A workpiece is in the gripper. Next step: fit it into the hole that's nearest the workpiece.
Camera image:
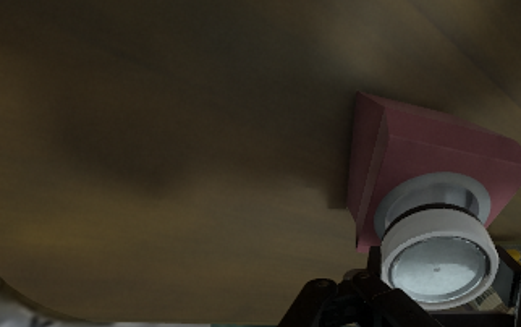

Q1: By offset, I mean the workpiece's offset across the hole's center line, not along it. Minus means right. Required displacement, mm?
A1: -4.0 mm
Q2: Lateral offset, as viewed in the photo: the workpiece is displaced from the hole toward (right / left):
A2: Left
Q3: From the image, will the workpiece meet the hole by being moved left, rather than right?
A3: No
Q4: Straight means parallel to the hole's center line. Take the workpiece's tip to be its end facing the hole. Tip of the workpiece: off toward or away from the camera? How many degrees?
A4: Away, 11°
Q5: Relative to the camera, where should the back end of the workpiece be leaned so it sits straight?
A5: Away from the camera
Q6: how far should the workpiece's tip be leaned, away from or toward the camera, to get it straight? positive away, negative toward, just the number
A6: -11°
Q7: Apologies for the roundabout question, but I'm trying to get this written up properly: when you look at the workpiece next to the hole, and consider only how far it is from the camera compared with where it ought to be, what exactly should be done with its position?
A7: Move it farther from the camera
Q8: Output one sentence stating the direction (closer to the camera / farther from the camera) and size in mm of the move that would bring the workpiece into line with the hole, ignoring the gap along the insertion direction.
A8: Move it 7.4 mm farther from the camera.
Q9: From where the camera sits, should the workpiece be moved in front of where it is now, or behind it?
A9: behind
